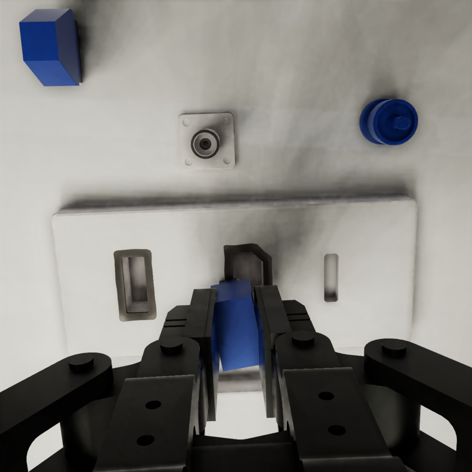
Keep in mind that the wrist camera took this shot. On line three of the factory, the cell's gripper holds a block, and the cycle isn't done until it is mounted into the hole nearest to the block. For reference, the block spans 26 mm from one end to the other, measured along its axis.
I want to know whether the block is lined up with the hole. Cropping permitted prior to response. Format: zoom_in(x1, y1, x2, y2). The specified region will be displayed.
zoom_in(150, 210, 320, 380)
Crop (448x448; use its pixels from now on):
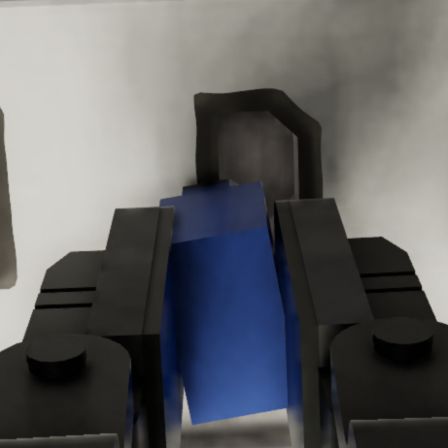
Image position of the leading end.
(226,242)
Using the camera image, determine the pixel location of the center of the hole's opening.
(258,183)
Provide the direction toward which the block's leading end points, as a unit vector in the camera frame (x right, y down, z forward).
[-0.01, -0.22, 0.98]
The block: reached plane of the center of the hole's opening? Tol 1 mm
Yes
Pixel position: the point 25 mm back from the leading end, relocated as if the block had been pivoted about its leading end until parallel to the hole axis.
(229,326)
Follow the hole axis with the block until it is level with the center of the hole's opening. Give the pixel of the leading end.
(226,240)
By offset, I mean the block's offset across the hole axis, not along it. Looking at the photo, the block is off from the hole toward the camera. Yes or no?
No
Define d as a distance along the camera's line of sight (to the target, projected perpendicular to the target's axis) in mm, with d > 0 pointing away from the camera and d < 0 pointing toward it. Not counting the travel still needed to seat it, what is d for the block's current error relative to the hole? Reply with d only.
7.1
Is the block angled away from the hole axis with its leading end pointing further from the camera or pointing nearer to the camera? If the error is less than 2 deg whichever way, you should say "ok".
ok
